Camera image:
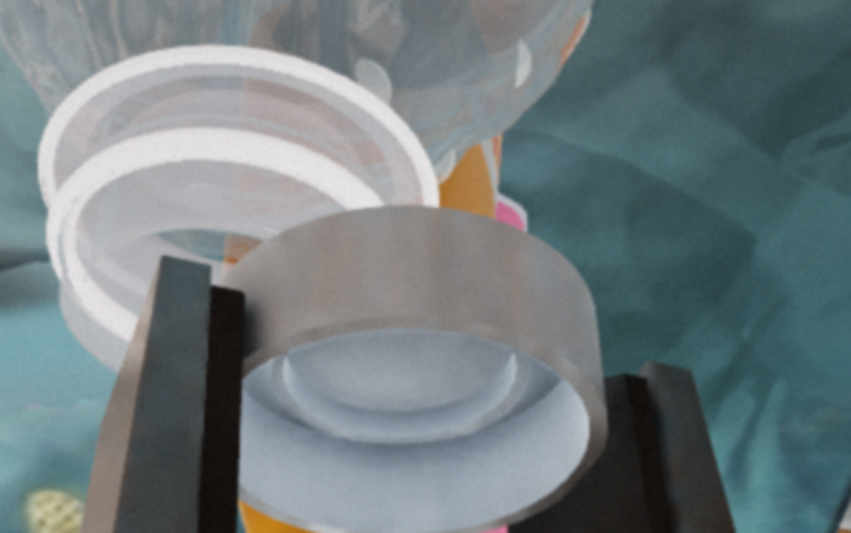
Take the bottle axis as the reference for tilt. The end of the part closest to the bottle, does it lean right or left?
It leans left.
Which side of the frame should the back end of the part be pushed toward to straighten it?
Left
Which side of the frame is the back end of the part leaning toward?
Right
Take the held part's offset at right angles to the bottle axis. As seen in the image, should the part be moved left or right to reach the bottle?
Left
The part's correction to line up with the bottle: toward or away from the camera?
Away
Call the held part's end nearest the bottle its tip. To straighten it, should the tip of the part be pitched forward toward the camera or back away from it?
The tip should be pitched forward toward the camera.
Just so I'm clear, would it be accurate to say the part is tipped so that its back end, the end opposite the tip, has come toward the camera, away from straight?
Yes
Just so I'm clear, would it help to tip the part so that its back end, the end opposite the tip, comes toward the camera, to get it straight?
No
